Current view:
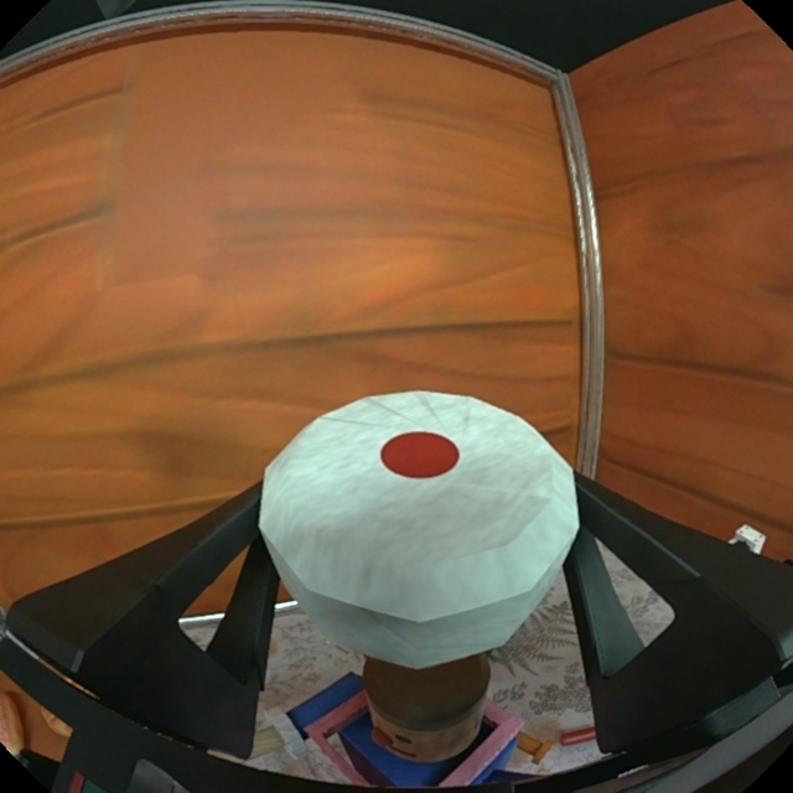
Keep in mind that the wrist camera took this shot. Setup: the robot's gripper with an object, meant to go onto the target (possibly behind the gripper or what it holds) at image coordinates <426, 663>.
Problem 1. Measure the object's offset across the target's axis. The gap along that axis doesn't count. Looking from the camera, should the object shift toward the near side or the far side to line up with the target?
Near side
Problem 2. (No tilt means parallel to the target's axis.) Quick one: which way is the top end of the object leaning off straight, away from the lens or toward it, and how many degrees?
Toward the lens, 15°
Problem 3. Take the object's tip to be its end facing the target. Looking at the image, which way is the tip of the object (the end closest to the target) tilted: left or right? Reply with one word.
left
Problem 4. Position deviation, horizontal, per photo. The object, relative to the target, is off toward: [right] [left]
Left
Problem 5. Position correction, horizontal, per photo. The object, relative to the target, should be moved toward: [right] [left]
Right
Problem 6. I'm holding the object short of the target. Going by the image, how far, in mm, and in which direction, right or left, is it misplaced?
2 mm, left
